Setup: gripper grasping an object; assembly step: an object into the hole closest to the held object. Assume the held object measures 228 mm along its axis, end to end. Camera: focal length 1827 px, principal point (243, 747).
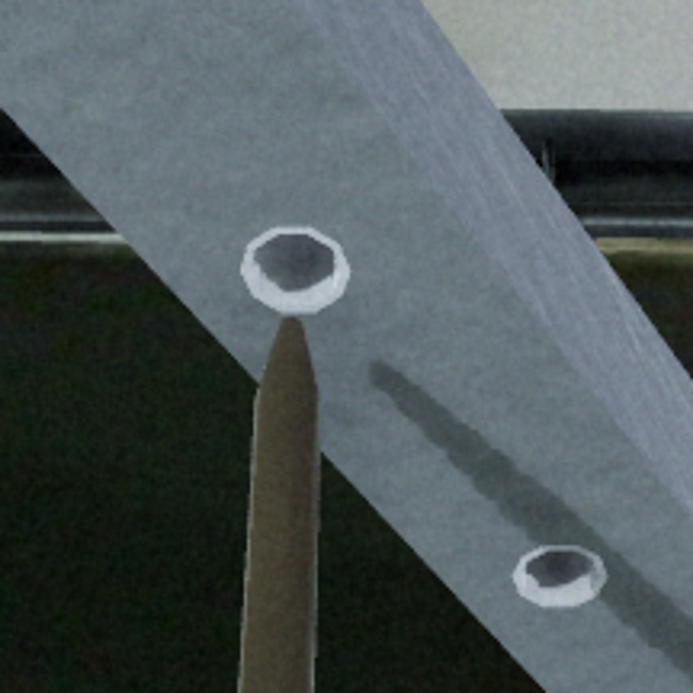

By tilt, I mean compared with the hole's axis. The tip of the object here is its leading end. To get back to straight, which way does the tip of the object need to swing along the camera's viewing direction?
Away from the camera
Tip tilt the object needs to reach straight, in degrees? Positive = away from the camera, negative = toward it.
+3°
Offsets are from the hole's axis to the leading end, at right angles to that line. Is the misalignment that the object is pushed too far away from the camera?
Yes
